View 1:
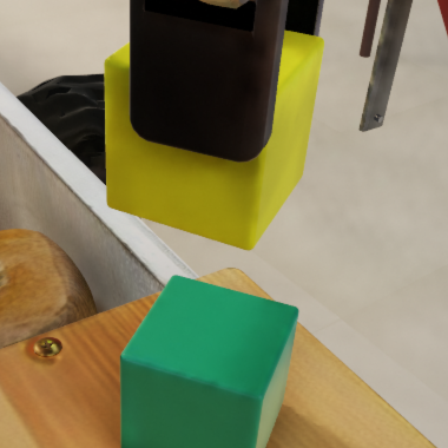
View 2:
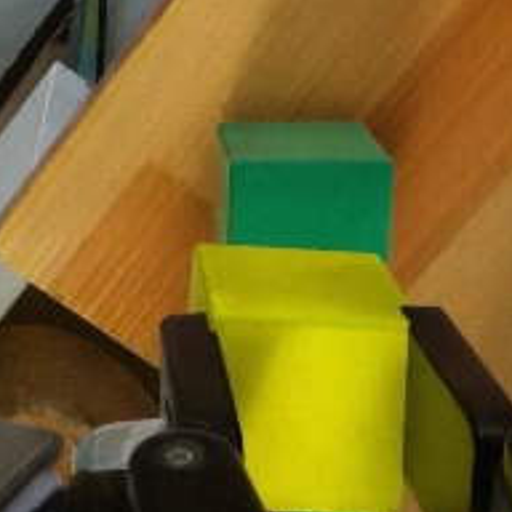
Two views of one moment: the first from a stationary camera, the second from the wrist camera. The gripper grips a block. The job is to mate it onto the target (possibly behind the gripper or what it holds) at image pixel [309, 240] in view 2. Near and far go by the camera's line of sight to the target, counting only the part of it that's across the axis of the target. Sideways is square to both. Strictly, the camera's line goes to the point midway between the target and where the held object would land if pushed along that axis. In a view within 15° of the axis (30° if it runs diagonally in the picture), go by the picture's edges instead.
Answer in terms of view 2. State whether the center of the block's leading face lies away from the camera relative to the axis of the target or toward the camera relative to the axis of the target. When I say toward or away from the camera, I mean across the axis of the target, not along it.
Away

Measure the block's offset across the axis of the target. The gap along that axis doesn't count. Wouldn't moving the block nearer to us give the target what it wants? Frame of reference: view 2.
Yes

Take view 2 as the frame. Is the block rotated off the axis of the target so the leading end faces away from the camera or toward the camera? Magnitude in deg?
0°

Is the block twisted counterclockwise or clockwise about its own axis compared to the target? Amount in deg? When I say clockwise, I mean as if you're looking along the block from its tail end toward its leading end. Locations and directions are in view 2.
4° clockwise

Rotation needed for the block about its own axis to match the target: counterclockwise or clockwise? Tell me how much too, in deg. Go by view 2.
4° counterclockwise

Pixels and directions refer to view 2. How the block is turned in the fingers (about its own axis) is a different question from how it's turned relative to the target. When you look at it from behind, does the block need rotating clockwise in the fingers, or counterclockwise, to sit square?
counterclockwise

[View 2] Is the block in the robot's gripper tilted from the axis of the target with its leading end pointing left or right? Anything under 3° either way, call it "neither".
neither
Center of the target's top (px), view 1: (213, 329)
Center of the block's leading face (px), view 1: (208, 192)
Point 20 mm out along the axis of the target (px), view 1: (221, 249)
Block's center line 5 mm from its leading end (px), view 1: (210, 170)
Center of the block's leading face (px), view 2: (276, 332)
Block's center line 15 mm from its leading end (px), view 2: (292, 374)
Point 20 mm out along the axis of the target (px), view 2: (329, 282)
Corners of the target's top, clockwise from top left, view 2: (230, 163), (395, 162), (385, 314), (227, 315)
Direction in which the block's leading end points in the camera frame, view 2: [-0.02, -0.28, 0.96]
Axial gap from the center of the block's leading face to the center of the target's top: 25.6 mm
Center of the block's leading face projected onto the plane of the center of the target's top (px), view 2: (257, 272)
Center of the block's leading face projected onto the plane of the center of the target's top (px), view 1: (200, 295)

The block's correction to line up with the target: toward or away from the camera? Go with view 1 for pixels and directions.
Toward

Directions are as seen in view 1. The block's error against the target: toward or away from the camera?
Away

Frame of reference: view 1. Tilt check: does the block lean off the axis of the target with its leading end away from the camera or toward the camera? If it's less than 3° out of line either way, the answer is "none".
none

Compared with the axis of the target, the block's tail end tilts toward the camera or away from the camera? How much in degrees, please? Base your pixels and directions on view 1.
1° toward
